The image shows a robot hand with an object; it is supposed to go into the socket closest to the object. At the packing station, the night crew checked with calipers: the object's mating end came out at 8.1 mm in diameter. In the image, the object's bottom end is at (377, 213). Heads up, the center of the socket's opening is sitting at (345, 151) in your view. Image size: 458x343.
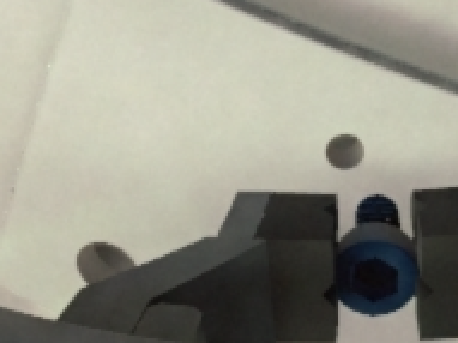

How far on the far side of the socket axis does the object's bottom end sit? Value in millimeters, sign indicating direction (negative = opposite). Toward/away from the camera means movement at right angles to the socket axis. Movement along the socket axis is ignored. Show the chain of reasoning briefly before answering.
Leading end at (377, 213), socket at (345, 151)
Gap along the axis ≈ 34.2 mm
Pushed straight in, it lands at (360, 151)
Its miss has a component of 3.2 px to the far side
Scale that way ≈ 3.82 px/mm
Offset = 3.2 / 3.82 = 0.8 mm
Final answer: 0.8

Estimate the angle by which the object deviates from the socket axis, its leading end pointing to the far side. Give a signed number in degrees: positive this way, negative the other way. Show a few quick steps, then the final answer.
Leading end at (377, 213)
20 mm back along its center line: (376, 256)
If it were straight, that would be at (392, 267)
The difference has a component of 12.8 px to the near side
At about 5.24 px/mm, that's 12.8 / 5.24 = 2.4 mm
Its rear end leans asin(2.4 / 20) = 7° that way, so its leading end points to the far side
Final answer: 7

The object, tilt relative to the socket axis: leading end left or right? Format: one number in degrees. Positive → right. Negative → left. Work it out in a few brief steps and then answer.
Leading end at (377, 213)
20 mm back along its center line: (376, 256)
If it were straight, that would be at (392, 267)
The difference has a component of 13.4 px left
At about 6.58 px/mm, that's 13.4 / 6.58 = 2.0 mm
Its rear end leans asin(2.0 / 20) = 6° that way, so its leading end points right
Final answer: 6

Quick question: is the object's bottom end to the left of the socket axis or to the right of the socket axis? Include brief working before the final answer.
Leading end at (377, 213), socket at (345, 151)
Gap along the axis ≈ 34.2 mm
Pushed straight in, it lands at (360, 151)
Its miss has a component of 15.1 px right
Scale that way ≈ 4.2 px/mm
Offset = 15.1 / 4.2 = 3.6 mm
Final answer: Right

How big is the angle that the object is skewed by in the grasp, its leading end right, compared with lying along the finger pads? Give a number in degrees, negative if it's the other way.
2
